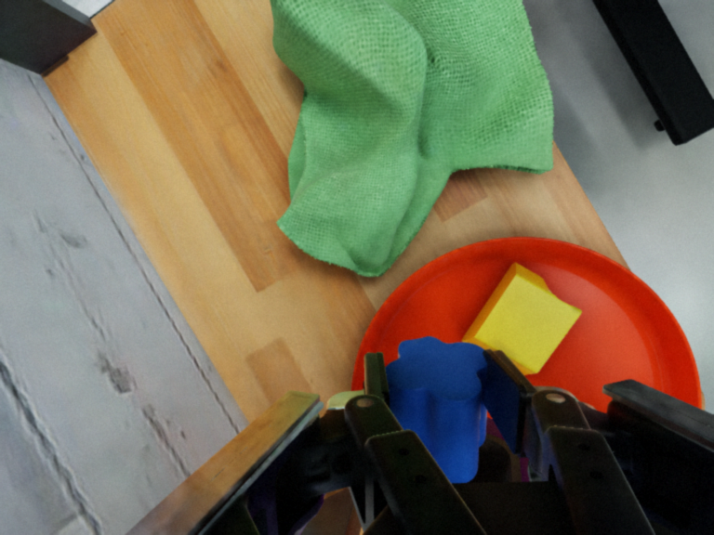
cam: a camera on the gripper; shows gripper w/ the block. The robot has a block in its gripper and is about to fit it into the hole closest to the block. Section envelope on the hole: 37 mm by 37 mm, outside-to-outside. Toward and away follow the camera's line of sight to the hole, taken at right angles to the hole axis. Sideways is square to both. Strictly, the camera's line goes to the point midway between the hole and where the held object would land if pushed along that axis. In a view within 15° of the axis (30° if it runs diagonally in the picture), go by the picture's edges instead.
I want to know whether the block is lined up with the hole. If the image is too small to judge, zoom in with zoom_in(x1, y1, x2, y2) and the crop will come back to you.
zoom_in(310, 235, 610, 535)
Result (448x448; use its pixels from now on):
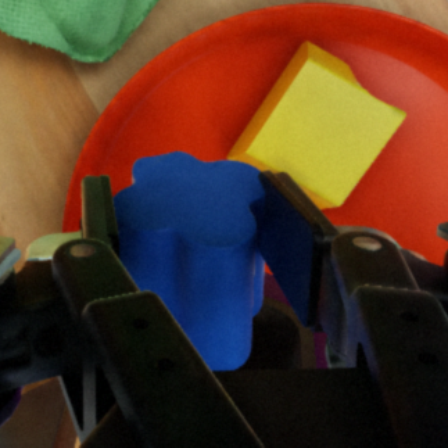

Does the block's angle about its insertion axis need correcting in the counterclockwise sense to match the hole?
Yes.

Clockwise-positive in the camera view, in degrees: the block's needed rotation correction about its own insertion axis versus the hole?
-8°

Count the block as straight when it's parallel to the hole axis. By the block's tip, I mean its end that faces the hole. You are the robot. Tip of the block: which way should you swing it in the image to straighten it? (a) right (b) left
b

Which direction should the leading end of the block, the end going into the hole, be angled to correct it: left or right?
left

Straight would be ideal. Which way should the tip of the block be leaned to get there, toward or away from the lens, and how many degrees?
Toward the lens, 12°

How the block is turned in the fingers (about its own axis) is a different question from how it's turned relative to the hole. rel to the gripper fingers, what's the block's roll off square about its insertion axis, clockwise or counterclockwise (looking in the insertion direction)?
clockwise

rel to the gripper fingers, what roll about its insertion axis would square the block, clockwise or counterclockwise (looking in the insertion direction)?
counterclockwise

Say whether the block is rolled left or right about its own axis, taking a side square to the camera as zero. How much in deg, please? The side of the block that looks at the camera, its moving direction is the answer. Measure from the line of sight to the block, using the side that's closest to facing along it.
left, 16°

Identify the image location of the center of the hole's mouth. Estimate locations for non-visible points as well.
[232, 334]

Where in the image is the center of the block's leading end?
[190, 310]

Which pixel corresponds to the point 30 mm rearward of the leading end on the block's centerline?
[189, 223]

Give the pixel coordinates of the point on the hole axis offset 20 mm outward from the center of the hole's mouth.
[248, 273]

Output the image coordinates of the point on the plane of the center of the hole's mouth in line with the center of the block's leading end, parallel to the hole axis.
[186, 327]

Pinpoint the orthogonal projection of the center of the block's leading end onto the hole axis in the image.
[237, 317]
